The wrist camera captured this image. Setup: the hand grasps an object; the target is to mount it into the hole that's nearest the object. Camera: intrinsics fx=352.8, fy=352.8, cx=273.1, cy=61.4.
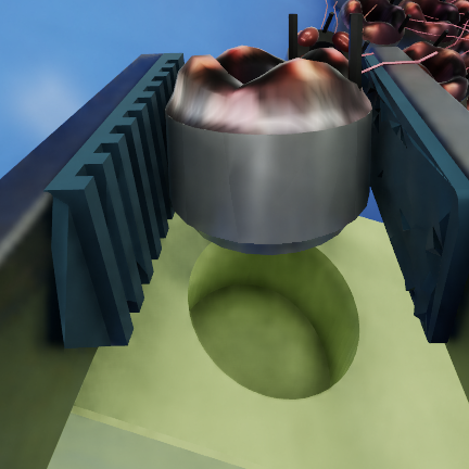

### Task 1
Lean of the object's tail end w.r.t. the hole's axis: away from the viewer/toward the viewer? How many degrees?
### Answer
away, 6°

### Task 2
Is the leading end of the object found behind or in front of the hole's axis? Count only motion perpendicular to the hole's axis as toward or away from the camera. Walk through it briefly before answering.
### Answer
Leading end at (270, 200), hole at (275, 293)
Gap along the axis ≈ 25.0 mm
Pushed straight in, it lands at (240, 297)
Its miss has a component of 18.0 px toward the viewer
Scale that way ≈ 4.26 px/mm
Offset = 18.0 / 4.26 = 4.2 mm
Answer: in front

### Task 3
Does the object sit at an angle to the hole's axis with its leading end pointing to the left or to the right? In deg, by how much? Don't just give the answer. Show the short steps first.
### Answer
Leading end at (270, 200)
30 mm back along its center line: (268, 40)
If it were straight, that would be at (316, 52)
The difference has a component of 51.3 px to the left
At about 5.87 px/mm, that's 51.3 / 5.87 = 8.7 mm
Its tail end leans asin(8.7 / 30) = 17° that way, so its leading end points to the right
Answer: right, 17°
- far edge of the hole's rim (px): (291, 233)
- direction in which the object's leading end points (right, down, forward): [0.01, 0.99, 0.14]
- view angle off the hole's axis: 41°
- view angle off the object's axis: 61°
